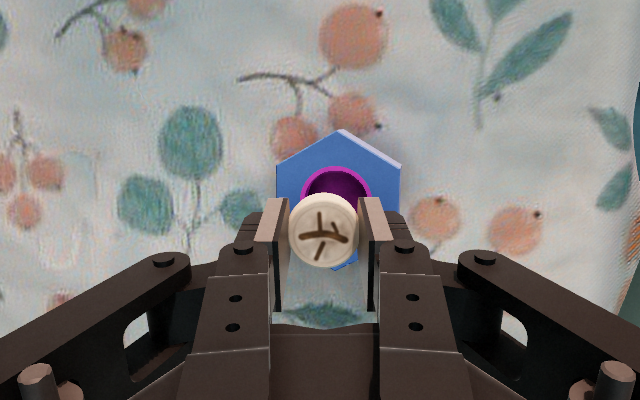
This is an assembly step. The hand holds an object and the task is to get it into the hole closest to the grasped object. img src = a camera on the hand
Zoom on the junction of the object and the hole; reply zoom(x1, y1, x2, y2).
zoom(270, 120, 420, 270)
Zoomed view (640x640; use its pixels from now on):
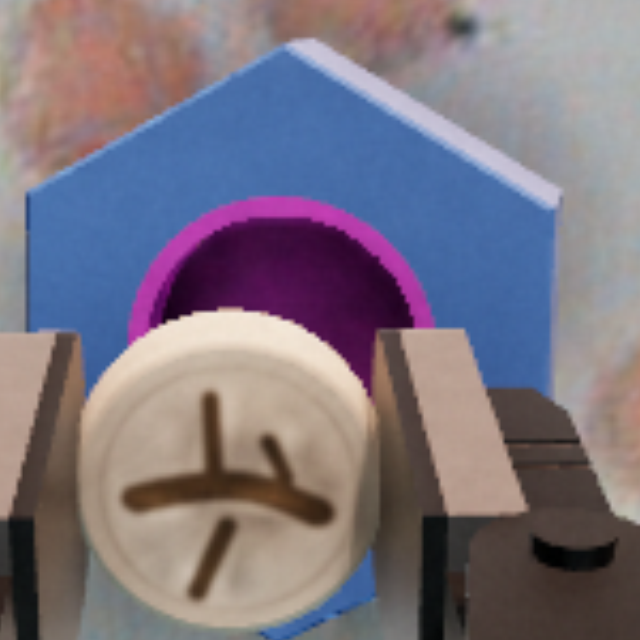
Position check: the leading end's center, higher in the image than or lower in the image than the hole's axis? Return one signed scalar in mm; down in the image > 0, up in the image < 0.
3.5
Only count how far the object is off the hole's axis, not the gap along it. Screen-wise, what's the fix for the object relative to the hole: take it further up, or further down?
Take it further up on the screen.
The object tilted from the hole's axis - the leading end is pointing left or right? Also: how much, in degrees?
11° left
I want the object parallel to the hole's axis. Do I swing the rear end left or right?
Left
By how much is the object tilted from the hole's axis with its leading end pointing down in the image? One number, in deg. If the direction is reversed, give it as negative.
-5
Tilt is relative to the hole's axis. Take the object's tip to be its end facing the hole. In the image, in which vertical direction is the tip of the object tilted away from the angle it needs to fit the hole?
Up
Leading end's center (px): x=229, y=451
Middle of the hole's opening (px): x=280, y=352
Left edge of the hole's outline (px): x=146, y=347
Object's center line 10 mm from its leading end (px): x=228, y=490
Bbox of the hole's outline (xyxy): [146, 215, 417, 487]
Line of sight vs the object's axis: 18°
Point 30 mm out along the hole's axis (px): x=214, y=417
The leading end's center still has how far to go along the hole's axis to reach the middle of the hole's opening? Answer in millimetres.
Unclear when looking along the axis: roughly 21 to 41 mm. A look from the side would help.
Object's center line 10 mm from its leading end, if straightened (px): x=203, y=479
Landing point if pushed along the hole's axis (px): x=285, y=389
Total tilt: 12°
